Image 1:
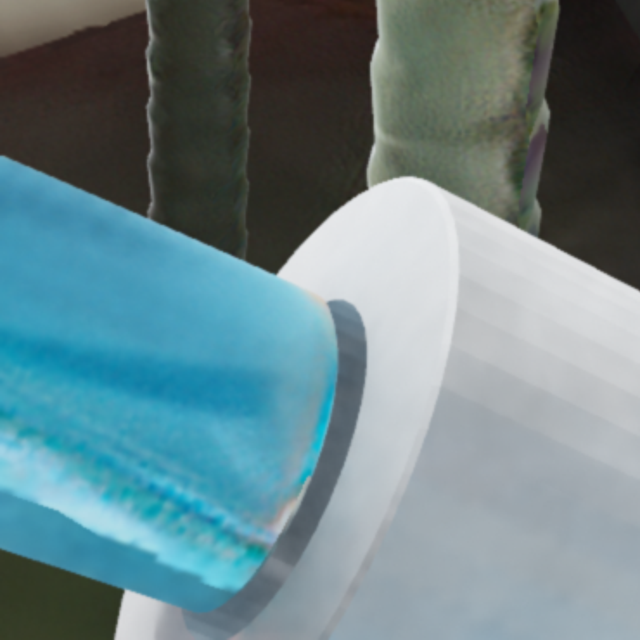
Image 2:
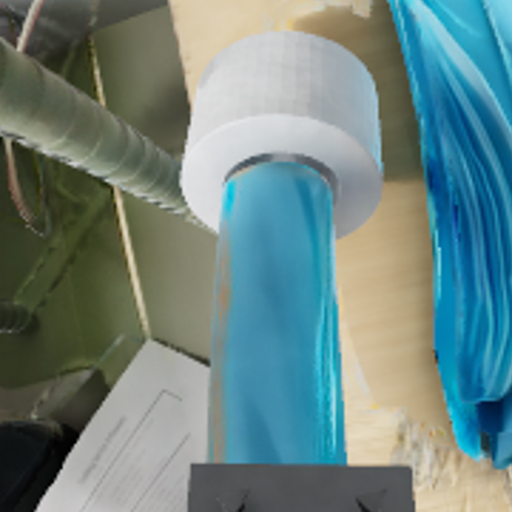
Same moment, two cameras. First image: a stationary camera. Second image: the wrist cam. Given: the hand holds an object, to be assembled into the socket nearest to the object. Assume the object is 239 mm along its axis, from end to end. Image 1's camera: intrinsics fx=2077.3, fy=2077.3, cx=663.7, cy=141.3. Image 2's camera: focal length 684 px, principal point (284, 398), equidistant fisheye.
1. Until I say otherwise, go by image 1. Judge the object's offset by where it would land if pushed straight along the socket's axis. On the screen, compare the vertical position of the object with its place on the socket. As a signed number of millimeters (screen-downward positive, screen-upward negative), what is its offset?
-1 mm
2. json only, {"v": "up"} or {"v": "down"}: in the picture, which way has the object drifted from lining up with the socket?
{"v": "up"}
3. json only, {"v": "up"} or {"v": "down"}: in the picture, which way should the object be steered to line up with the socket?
{"v": "down"}
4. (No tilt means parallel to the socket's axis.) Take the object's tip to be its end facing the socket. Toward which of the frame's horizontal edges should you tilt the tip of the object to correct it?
Toward the bottom edge
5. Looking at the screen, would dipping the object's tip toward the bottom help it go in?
Yes
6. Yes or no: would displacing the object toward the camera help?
Yes
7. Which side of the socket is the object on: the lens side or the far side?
the far side
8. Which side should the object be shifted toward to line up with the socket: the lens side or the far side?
the lens side
